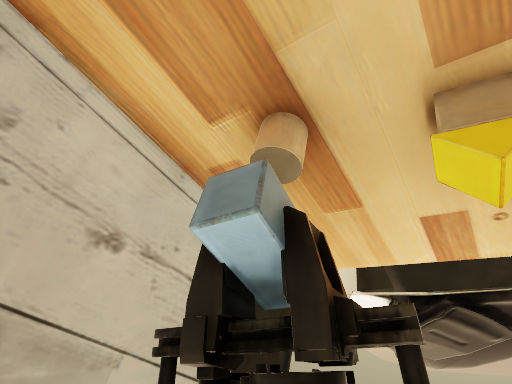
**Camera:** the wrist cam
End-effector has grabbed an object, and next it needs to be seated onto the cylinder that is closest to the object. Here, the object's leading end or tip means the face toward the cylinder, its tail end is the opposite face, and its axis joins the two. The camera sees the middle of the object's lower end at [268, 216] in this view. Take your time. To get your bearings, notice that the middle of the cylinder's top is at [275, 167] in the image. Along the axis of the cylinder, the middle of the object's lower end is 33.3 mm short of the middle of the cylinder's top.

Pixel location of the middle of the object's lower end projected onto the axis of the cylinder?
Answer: [262, 218]
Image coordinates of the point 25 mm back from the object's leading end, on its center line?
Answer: [261, 262]
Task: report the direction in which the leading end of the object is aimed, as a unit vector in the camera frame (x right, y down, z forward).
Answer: [0.14, -0.66, 0.74]
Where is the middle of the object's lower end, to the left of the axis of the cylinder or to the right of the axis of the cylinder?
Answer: right
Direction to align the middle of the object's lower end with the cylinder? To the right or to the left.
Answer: left
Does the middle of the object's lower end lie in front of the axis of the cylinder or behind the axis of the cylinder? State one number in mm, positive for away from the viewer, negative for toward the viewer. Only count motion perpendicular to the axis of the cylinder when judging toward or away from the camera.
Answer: -2.5
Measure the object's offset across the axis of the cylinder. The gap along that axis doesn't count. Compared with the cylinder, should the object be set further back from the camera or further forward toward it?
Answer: Further back
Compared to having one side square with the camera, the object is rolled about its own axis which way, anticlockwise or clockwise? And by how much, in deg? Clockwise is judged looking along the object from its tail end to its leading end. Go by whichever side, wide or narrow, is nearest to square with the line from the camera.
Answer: anticlockwise, 32.0 deg
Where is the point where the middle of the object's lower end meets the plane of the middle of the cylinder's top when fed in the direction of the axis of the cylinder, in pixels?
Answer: [280, 164]
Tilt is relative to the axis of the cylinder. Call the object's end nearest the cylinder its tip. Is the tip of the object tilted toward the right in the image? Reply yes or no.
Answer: no
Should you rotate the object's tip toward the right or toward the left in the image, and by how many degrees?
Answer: Toward the right, 3.2°
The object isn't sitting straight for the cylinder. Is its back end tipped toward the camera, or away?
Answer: Toward
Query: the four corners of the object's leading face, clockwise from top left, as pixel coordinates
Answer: [207, 176], [266, 155], [321, 250], [269, 260]
